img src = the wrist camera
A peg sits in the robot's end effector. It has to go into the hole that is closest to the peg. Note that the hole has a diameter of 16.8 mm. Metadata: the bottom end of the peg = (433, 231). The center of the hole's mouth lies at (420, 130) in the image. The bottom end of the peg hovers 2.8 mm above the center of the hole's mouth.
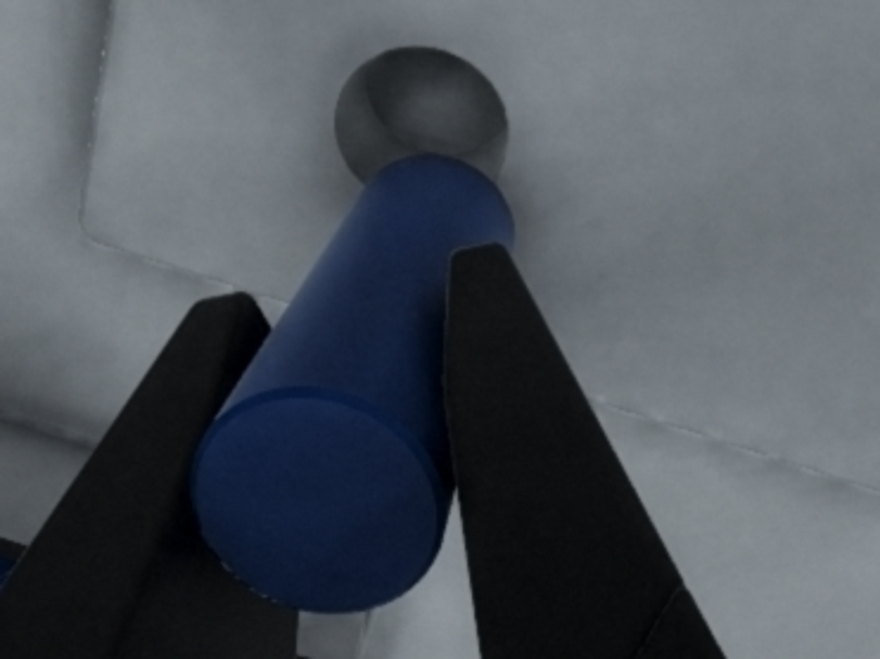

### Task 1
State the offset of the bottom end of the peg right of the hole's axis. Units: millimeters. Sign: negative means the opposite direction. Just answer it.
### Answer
4.7
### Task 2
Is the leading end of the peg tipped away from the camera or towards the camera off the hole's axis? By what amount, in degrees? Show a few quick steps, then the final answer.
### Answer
Leading end at (433, 231)
30 mm back along its center line: (377, 367)
If it were straight, that would be at (371, 408)
The difference has a component of 38.7 px towards the camera
At about 10.76 px/mm, that's 38.7 / 10.76 = 3.6 mm
Its rear end leans asin(3.6 / 30) = 7° that way, so its leading end points away from the camera
So: Away, 7°
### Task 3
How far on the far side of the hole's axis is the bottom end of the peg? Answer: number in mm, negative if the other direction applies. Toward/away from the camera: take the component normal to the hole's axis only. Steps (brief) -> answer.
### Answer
Leading end at (433, 231), hole at (420, 130)
Gap along the axis ≈ 2.8 mm
Pushed straight in, it lands at (437, 219)
Its miss has a component of 76.0 px away from the camera
Scale that way ≈ 9.17 px/mm
Offset = 76.0 / 9.17 = 8.3 mm
So: 8.3
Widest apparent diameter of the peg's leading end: 165 px
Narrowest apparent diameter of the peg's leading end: 152 px
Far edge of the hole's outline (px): (393, 203)
